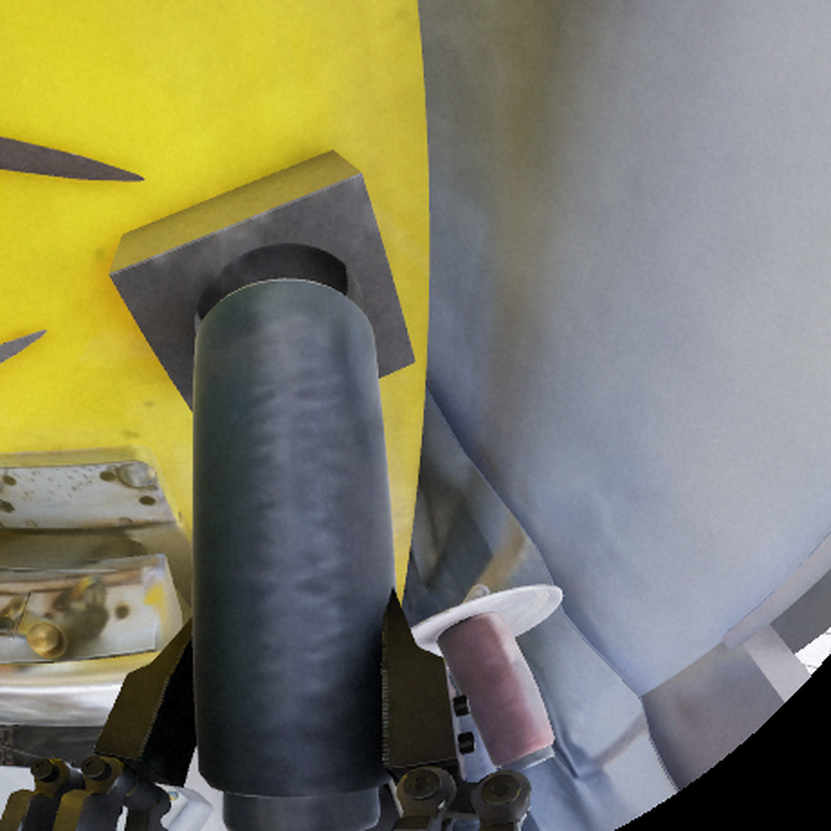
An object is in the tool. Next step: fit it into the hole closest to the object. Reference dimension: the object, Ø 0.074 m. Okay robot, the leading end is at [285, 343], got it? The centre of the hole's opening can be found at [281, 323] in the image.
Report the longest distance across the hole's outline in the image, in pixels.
171
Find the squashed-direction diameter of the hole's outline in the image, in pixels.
143
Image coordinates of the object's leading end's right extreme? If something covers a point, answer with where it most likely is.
[368, 328]
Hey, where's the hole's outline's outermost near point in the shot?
[259, 247]
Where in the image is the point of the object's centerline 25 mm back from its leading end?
[286, 389]
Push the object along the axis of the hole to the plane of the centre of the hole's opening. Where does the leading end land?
[278, 323]
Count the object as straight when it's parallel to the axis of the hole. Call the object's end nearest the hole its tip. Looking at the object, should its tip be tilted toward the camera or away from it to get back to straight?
away
